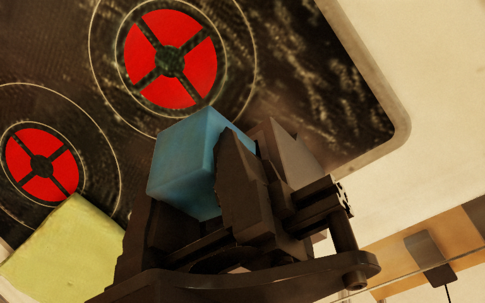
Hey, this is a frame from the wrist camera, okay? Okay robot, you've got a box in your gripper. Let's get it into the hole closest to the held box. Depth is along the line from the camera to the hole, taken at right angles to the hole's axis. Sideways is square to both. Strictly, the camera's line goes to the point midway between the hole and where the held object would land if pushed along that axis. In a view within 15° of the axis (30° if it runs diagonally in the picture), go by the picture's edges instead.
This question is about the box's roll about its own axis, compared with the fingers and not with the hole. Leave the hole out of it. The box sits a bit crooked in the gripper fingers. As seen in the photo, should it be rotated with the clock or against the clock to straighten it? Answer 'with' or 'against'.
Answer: against
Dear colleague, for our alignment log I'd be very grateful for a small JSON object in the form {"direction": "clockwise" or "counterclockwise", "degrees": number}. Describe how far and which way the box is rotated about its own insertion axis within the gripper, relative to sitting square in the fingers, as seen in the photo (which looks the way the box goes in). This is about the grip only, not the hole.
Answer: {"direction": "clockwise", "degrees": 9}
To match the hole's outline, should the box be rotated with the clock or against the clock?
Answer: against
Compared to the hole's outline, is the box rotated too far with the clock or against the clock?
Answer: with
